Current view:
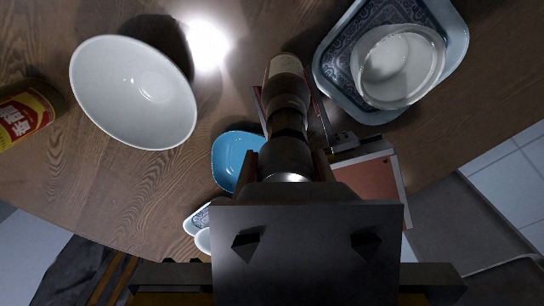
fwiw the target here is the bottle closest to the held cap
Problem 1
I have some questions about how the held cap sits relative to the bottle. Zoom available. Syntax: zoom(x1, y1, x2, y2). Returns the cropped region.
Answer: zoom(230, 80, 330, 180)
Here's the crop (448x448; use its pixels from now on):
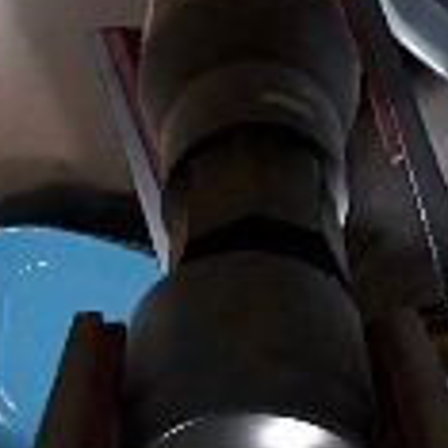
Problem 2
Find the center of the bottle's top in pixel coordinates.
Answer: [258, 292]
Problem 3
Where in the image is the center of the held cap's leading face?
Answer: [243, 347]
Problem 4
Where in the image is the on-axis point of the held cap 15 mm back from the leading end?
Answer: [247, 427]
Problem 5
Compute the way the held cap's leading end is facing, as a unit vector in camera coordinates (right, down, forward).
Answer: [0.01, -0.63, 0.78]
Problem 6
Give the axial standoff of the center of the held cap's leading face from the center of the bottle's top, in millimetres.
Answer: 10.0 mm
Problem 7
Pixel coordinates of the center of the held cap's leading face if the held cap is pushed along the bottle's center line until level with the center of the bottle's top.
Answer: [242, 304]
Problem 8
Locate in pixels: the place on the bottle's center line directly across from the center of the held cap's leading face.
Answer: [260, 335]
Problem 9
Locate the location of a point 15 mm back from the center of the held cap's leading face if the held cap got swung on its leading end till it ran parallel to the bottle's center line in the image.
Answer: [245, 423]
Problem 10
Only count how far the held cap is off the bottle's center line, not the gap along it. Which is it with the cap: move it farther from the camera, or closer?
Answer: Move it closer to the camera, 1.9 mm.
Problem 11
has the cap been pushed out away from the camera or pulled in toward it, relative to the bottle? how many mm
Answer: pushed out away from the camera, 1.9 mm
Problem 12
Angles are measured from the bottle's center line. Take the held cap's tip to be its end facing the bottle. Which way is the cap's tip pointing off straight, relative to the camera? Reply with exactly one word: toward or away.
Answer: toward
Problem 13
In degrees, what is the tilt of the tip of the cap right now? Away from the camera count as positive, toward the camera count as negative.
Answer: -3°
